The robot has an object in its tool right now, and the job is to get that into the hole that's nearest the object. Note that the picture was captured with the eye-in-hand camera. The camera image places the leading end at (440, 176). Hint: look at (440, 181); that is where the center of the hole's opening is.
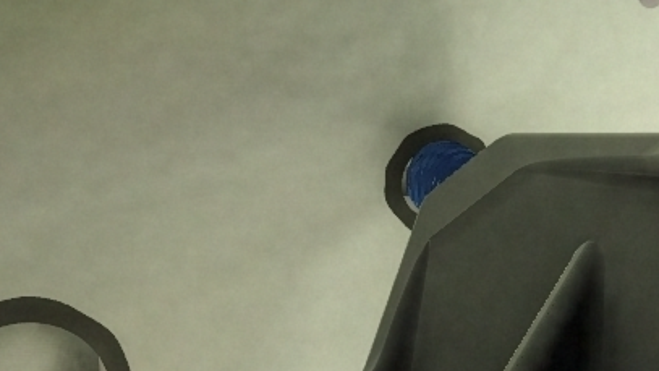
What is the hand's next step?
Move the object 1.7 mm to the right and 2.1 mm toward the bottom of the picture. Then slide it straight in.
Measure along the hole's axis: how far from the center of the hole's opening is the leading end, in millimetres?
5.2 mm
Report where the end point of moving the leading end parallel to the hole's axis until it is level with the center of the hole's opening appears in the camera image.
(425, 164)
